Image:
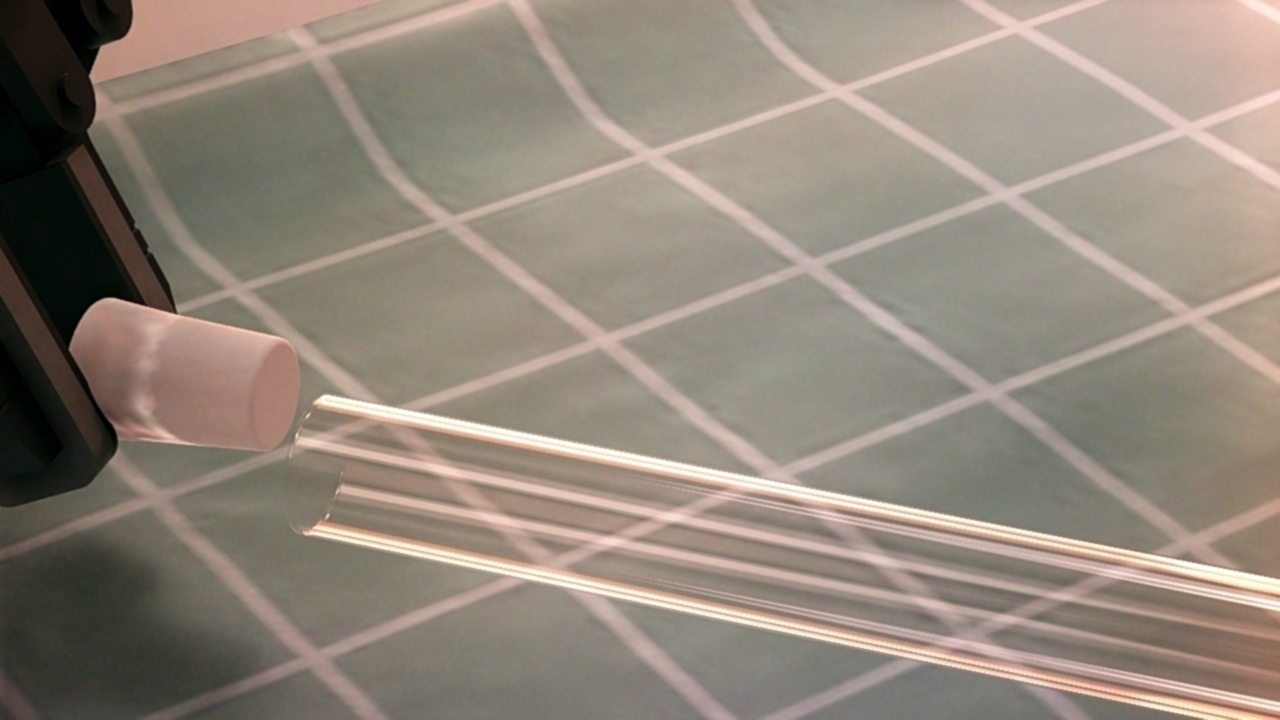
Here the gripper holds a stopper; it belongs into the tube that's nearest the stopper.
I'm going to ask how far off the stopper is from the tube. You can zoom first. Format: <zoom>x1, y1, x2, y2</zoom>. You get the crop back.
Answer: <zoom>90, 230, 570, 710</zoom>
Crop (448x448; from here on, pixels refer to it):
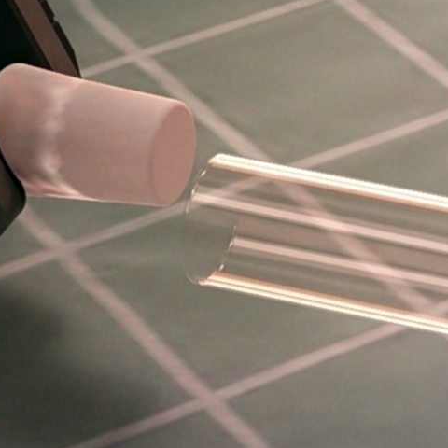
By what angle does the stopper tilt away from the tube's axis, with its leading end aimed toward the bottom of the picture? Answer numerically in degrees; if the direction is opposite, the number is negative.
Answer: -2
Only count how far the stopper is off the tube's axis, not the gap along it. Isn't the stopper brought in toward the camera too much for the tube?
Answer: Yes
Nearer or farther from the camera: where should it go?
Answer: farther
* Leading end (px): [174, 154]
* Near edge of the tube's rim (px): [184, 213]
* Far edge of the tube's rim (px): [232, 222]
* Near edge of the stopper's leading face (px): [152, 149]
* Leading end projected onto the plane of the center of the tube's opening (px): [217, 162]
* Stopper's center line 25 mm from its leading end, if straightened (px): [24, 125]
